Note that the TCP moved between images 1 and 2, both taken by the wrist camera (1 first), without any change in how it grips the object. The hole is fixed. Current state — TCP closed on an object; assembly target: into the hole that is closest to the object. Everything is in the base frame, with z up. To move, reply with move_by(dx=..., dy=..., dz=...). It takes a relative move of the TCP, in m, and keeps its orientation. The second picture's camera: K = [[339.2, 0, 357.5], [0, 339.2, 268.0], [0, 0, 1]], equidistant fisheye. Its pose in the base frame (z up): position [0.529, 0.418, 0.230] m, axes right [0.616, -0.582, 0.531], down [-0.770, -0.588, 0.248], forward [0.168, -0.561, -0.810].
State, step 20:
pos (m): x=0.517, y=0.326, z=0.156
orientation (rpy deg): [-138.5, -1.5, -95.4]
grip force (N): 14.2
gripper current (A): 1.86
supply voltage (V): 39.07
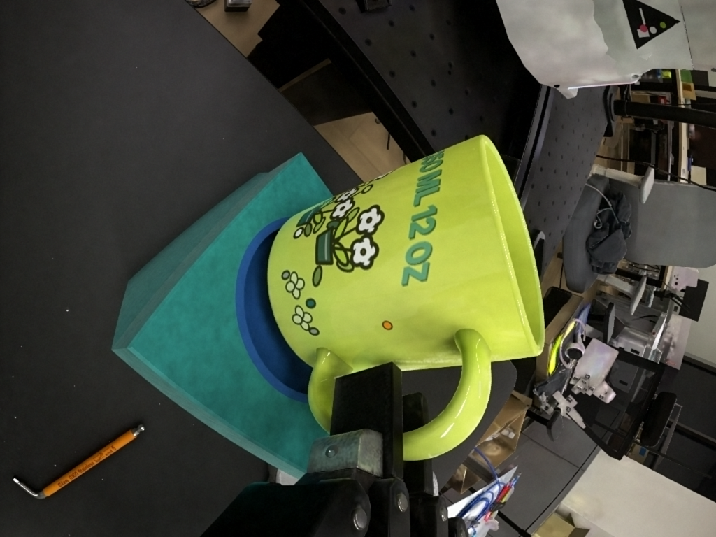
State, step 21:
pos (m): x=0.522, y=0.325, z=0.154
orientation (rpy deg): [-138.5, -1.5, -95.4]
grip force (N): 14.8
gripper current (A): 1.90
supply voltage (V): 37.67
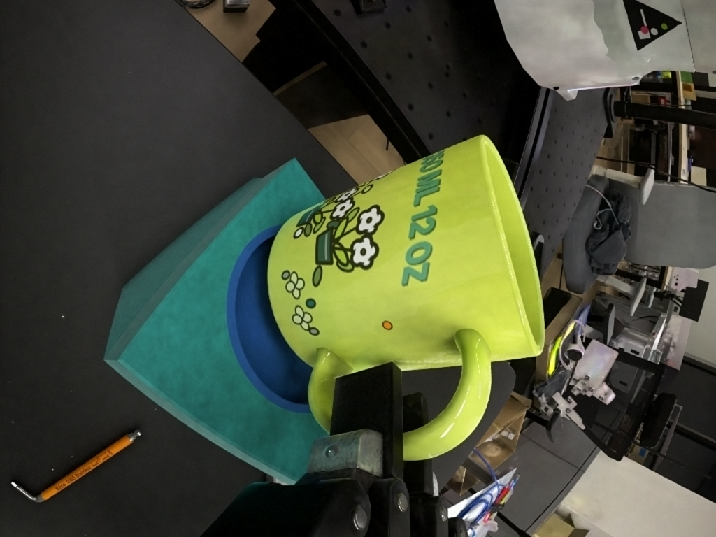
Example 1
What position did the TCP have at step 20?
x=0.517, y=0.326, z=0.156

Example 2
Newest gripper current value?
1.90 A

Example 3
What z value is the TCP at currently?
0.154 m

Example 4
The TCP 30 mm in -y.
move_by(dx=0.000, dy=-0.030, dz=0.000)
